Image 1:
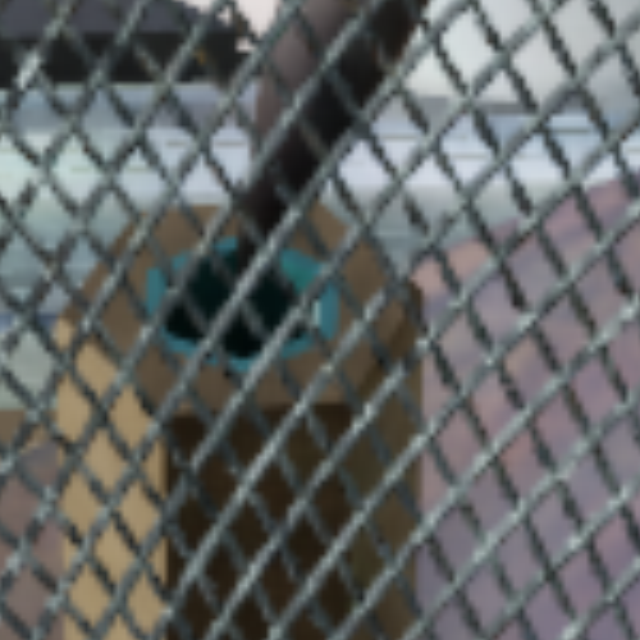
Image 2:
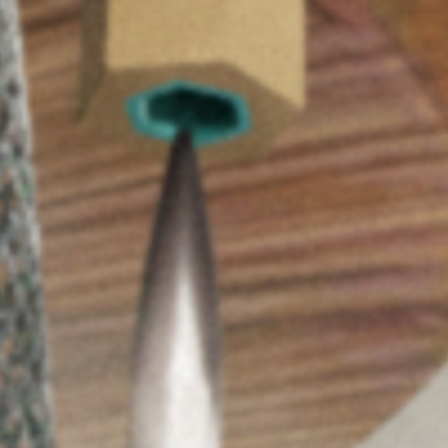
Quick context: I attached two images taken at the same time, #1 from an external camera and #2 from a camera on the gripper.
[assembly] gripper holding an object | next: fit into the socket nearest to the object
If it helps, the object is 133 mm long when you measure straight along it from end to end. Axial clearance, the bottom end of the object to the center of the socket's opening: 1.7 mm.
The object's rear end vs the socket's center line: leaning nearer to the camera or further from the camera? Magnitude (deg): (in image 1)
Further, 7°
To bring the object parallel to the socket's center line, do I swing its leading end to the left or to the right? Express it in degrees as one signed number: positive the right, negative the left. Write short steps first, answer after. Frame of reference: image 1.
Leading end at (246, 282)
10 mm back along its center line: (301, 133)
If it were straight, that would be at (245, 140)
The difference has a component of 56.6 px to the right
At about 18.68 px/mm, that's 56.6 / 18.68 = 3.0 mm
Its rear end leans asin(3.0 / 10) = 17° that way, so its leading end points to the left
Answer: 17
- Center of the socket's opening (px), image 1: (241, 302)
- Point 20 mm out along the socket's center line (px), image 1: (239, 13)
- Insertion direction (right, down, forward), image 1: [-0.06, 0.80, 0.60]
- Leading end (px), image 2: (184, 131)
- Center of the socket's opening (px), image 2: (189, 114)
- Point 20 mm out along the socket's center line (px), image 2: (184, 312)
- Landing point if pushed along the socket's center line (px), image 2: (184, 115)
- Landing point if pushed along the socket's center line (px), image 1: (246, 306)
